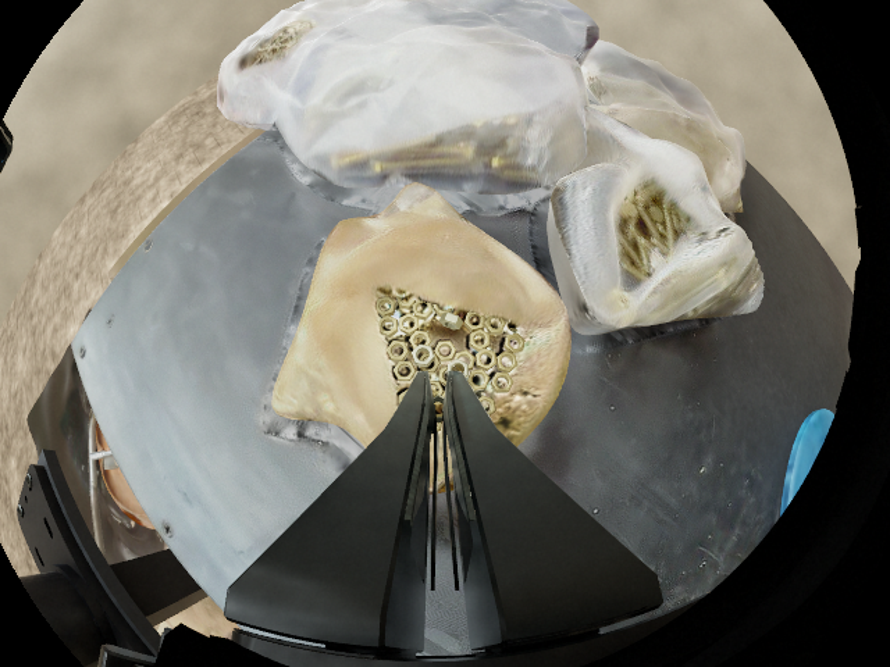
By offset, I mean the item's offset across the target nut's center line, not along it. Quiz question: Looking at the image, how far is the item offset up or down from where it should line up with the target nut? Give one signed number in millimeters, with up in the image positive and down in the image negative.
-8.4 mm

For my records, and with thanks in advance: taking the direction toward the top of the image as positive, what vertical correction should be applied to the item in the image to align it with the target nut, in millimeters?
+8.4 mm

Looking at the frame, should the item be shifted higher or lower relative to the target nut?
Higher

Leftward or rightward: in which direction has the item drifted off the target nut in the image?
Rightward

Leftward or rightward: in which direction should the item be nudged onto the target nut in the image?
Leftward

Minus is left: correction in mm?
-1.6 mm
